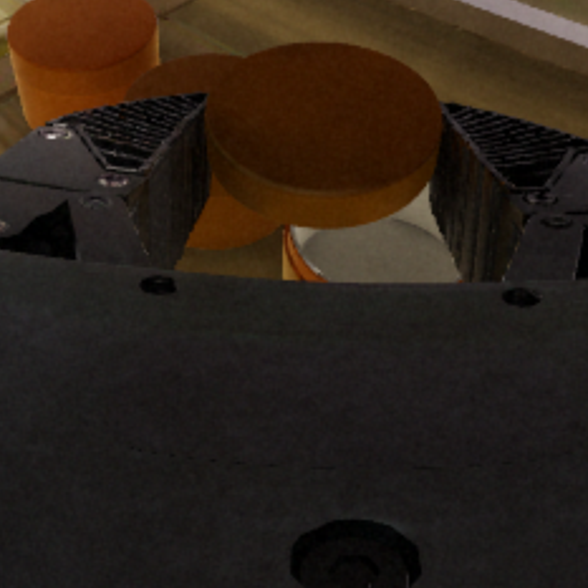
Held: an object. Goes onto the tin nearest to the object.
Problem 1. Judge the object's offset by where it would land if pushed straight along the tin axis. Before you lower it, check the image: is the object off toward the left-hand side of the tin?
Yes
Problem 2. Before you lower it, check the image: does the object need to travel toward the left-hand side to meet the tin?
No
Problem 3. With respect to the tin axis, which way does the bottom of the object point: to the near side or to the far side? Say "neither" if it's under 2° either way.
neither
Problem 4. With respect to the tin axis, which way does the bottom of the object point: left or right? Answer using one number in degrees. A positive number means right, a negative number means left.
1
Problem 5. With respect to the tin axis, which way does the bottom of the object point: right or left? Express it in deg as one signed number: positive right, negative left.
1
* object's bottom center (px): [322, 143]
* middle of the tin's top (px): [388, 220]
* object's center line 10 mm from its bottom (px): [324, 110]
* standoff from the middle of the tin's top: 0.0256 m
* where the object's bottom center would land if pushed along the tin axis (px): [316, 217]
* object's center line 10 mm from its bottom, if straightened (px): [324, 110]
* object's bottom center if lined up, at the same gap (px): [401, 147]
